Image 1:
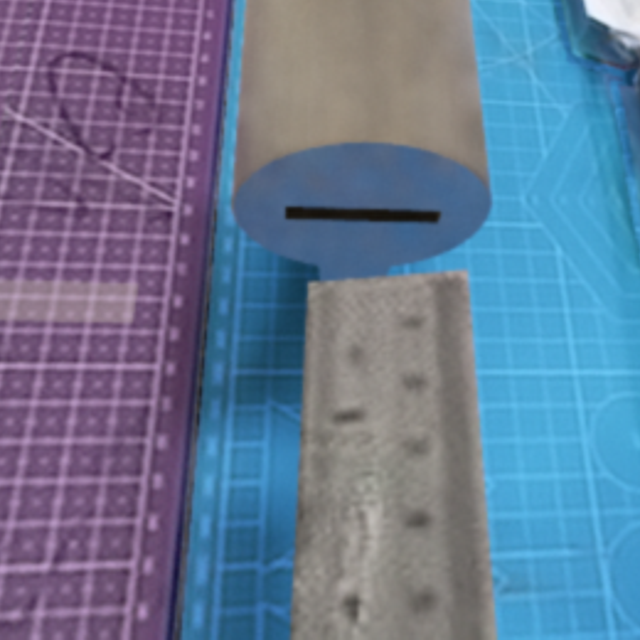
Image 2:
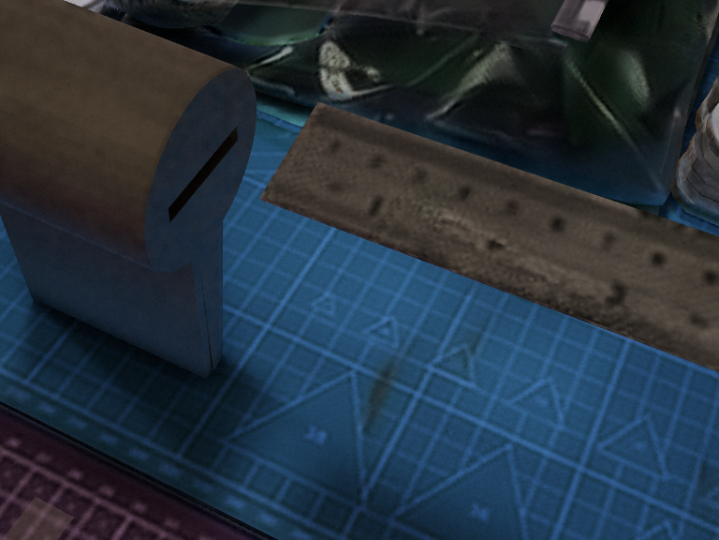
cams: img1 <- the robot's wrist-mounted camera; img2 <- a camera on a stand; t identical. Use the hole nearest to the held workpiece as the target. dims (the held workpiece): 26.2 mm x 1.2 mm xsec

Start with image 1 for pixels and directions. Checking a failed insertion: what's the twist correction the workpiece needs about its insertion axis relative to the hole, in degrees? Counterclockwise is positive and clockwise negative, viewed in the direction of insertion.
-14°
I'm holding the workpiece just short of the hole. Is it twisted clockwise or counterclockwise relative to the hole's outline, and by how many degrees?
Counterclockwise, 14 degrees.
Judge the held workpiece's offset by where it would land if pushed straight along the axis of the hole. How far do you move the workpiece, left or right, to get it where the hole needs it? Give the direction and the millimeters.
3.9 mm left
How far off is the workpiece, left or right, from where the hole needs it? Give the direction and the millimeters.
3.9 mm right
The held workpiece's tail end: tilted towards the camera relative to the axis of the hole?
yes
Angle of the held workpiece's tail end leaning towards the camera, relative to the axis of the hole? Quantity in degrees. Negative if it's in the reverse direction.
5
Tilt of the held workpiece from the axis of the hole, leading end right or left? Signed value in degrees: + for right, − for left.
1
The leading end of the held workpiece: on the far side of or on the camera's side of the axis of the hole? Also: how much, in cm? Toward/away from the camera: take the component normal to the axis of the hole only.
1.48 cm to the camera's side
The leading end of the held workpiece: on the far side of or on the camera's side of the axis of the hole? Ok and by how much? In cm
1.48 cm to the camera's side
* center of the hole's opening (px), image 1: (363, 215)
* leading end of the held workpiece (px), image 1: (388, 277)
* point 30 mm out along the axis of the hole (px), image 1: (367, 364)
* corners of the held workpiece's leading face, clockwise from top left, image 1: (308, 282), (467, 269), (468, 273), (309, 286)
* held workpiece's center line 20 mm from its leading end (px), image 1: (389, 394)
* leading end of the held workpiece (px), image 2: (290, 149)
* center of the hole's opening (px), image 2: (204, 172)
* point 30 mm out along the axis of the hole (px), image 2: (322, 221)
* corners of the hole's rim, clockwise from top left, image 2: (237, 125), (237, 140), (169, 223), (168, 208)
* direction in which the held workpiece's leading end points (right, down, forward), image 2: [-0.89, -0.34, 0.29]
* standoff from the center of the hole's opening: 2.02 cm
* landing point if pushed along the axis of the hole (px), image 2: (207, 116)
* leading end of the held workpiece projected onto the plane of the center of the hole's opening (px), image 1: (384, 173)
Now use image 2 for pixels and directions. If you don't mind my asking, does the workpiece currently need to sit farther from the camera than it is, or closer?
farther
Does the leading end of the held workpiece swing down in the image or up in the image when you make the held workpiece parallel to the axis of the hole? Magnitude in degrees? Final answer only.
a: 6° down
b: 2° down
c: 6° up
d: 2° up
d
